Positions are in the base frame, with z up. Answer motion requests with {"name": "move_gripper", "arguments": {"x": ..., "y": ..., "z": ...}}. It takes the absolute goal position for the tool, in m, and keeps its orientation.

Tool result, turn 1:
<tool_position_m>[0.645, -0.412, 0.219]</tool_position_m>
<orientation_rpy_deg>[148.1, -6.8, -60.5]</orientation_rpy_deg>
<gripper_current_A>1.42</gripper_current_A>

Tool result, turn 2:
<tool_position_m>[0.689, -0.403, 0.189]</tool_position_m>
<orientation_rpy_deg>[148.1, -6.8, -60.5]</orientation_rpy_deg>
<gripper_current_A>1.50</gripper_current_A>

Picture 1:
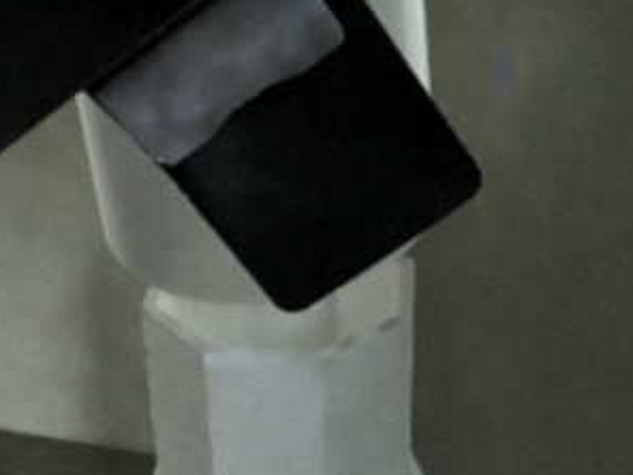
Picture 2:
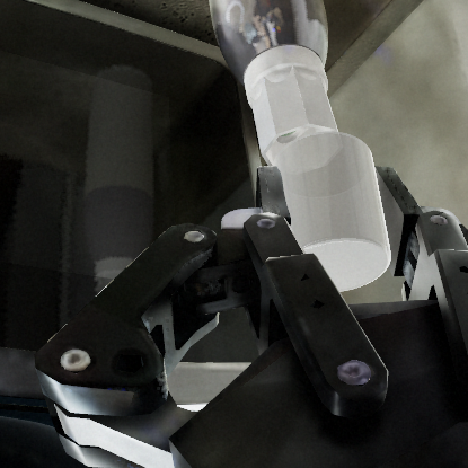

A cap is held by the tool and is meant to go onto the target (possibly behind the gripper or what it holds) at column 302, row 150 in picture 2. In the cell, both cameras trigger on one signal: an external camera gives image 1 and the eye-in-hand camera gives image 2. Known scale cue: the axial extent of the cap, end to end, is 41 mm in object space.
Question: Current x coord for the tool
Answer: 0.689
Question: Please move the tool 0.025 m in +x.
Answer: {"name": "move_gripper", "arguments": {"x": 0.714, "y": -0.403, "z": 0.189}}
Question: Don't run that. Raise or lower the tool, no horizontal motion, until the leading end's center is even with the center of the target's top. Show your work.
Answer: Now at [0.689, -0.403, 0.189]
Move by [0.000, 0.000, -0.008]
x: 0.689 + 0.000 = 0.689
y: -0.403 + 0.000 = -0.403
z: 0.189 - 0.008 = 0.181
Final answer: {"name": "move_gripper", "arguments": {"x": 0.689, "y": -0.403, "z": 0.181}}
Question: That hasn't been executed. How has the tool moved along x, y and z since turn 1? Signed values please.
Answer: [0.044, 0.009, -0.030]
